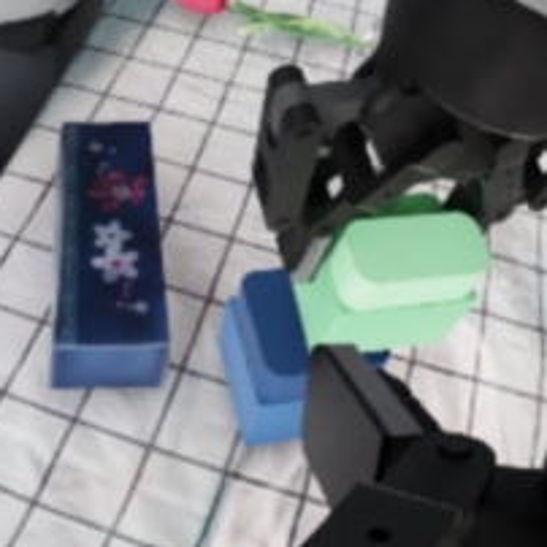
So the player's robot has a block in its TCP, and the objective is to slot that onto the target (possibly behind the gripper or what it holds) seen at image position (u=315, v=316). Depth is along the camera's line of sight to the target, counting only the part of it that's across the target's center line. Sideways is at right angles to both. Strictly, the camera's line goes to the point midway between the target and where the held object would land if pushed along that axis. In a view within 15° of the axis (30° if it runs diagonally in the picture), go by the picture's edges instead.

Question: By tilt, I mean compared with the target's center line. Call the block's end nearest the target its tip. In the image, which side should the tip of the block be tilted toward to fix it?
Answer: Right
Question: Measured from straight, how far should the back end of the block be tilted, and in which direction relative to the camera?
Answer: 7°, away from the camera
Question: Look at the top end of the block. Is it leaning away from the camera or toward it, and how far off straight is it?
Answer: Toward the camera, 7 degrees
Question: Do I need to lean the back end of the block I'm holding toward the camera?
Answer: No.
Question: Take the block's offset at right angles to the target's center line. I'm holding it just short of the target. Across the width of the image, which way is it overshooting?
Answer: To the right.
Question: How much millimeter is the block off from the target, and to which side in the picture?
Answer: 14.1 mm to the right
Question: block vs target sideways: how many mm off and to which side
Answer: 14.1 mm, right
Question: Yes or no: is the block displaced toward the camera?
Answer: No
